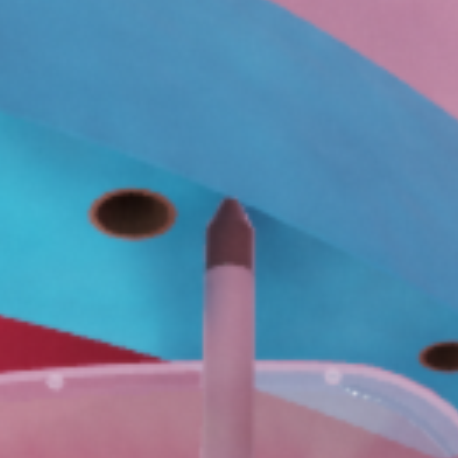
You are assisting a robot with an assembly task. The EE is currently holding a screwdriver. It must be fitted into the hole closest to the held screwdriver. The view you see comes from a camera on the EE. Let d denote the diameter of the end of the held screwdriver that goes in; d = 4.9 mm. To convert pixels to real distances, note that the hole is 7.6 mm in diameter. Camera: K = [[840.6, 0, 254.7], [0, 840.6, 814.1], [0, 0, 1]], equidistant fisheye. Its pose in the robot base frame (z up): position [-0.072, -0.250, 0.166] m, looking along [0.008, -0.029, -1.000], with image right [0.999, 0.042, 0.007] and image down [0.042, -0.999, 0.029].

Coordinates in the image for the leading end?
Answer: (230, 199)

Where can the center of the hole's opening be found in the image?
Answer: (132, 215)

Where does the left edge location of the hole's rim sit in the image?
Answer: (95, 215)

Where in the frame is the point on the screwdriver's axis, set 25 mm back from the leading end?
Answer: (227, 424)

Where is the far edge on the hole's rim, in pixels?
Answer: (133, 236)

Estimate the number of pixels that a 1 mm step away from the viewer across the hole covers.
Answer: 5.7

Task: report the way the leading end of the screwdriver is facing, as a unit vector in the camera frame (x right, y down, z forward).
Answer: [0.00, -0.99, -0.15]

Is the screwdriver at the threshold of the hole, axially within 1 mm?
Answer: yes

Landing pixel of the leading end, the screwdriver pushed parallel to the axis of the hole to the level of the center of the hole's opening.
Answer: (230, 195)

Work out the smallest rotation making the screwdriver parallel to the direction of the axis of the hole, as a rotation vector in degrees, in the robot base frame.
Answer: [-7, 0, 0]

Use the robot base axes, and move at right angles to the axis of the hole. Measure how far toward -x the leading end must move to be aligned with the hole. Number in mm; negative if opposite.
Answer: 10.0

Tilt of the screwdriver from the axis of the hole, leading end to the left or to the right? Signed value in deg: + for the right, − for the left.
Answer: -1

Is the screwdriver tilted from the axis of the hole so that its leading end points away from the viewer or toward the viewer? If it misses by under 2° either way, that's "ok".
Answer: toward

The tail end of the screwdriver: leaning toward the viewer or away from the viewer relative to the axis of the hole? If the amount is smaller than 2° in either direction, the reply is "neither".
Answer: away

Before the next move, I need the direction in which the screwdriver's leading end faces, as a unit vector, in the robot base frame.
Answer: [-0.04, 0.99, 0.13]

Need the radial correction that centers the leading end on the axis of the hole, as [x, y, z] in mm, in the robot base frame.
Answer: [-10.0, -0.4, -2.7]

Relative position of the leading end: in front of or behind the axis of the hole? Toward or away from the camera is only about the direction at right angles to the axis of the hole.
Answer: in front

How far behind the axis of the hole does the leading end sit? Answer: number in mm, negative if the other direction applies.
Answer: -3.7
